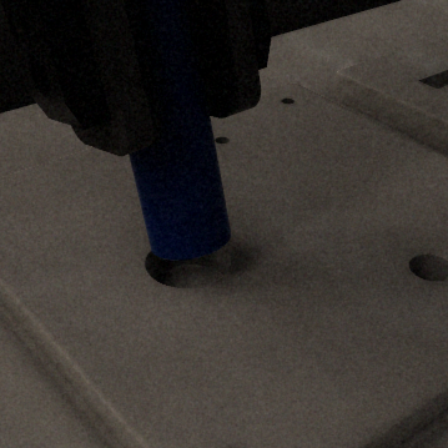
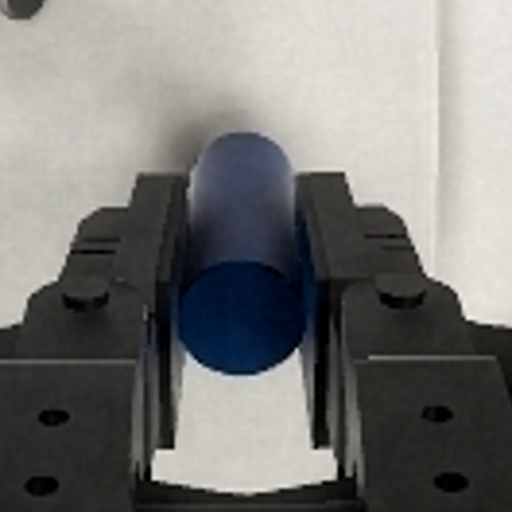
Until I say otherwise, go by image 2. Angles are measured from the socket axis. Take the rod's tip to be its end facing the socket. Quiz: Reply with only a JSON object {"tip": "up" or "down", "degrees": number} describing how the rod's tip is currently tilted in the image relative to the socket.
{"tip": "up", "degrees": 14}
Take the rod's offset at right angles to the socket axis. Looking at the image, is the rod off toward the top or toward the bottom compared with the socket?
It's off toward the top of the image.
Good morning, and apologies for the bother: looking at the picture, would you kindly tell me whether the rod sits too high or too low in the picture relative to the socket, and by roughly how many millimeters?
Too high, by 2 mm
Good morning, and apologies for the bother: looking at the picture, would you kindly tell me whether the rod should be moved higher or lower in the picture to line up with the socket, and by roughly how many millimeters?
Lower, by 2 mm
